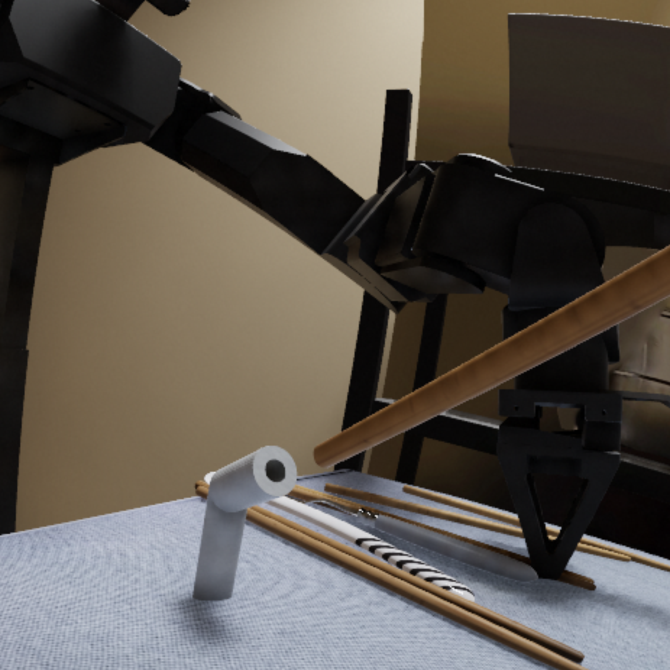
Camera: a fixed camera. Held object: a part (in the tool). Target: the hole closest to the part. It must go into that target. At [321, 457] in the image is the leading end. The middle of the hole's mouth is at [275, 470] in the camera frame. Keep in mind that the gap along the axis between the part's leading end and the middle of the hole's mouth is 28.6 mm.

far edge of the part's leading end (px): [330, 453]
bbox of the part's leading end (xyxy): [312, 445, 331, 468]
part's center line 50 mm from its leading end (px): [470, 379]
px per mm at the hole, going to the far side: 2.7
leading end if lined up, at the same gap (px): [332, 446]
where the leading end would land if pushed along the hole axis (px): [265, 479]
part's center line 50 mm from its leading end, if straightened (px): [473, 394]
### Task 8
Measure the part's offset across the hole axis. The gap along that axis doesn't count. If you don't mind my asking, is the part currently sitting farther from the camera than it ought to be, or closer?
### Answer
closer
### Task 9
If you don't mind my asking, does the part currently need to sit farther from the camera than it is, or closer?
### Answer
farther
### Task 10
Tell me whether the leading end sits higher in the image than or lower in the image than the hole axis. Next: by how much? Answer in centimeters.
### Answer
lower, 0.1 cm
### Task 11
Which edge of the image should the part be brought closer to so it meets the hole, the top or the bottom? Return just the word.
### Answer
top
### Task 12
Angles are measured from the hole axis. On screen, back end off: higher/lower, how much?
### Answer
Higher, 3°
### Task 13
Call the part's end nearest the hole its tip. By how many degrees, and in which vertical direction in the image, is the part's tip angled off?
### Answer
3° down
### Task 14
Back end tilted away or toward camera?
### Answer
away
